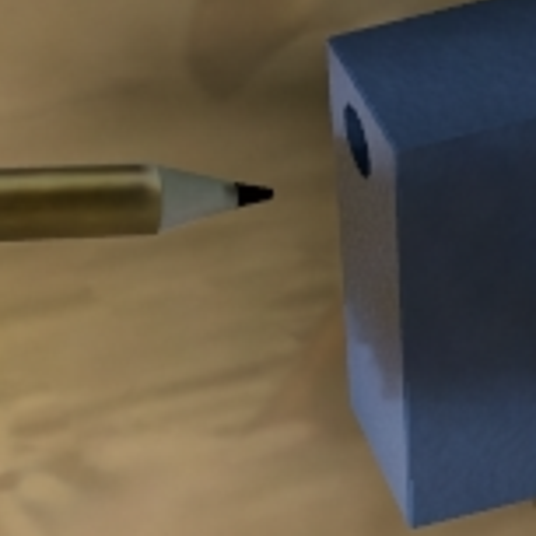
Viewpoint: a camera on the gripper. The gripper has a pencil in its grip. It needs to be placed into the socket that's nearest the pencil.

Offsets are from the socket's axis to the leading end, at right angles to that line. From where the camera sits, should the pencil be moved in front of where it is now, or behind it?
behind
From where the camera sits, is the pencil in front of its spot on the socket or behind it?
in front
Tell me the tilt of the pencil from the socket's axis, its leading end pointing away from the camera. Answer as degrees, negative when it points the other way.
5.5
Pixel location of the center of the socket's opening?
(357, 141)
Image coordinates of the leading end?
(275, 193)
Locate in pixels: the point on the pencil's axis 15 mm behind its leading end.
(149, 198)
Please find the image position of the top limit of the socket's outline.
(347, 102)
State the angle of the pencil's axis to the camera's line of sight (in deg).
74.4
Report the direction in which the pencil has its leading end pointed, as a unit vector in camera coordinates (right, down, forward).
[0.99, -0.04, 0.11]
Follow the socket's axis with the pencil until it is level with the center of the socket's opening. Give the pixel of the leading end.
(373, 169)
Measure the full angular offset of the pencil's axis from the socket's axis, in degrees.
12.6
